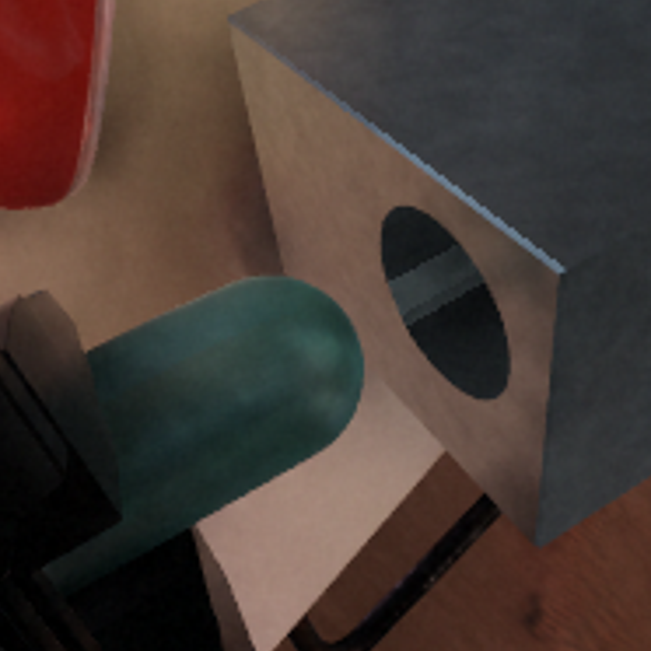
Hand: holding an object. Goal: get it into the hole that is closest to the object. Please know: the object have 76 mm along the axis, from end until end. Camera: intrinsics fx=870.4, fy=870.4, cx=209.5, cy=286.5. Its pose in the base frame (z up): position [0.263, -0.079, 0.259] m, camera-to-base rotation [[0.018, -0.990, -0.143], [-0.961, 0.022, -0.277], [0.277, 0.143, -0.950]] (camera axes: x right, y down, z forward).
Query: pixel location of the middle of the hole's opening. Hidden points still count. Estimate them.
(439, 305)
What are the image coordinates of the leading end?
(352, 323)
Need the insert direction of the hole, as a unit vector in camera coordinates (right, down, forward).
[0.87, -0.46, 0.18]
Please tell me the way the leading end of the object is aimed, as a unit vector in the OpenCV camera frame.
[0.88, -0.48, -0.03]
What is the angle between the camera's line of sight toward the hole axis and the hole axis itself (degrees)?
67
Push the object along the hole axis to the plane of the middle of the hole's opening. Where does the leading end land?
(431, 279)
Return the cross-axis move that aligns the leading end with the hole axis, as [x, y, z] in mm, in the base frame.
[-3.4, -1.7, -0.6]
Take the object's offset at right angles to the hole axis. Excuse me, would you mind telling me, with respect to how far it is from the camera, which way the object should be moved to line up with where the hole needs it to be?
Farther from the camera
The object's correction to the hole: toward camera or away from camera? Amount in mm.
Away from camera, 2.0 mm.
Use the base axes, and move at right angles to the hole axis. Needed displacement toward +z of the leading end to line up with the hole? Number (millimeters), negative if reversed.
-0.6
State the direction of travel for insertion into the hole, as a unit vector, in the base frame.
[0.45, -0.89, 0.00]
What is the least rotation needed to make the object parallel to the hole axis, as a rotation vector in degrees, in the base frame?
[11, 5, -4]
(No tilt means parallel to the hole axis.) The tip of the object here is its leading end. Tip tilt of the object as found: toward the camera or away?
As found, the tip is tilted 13° toward the camera.
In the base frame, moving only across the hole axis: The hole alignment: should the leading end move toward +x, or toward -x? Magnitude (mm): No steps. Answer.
3.4 mm -x
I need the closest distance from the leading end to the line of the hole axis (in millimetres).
3.8
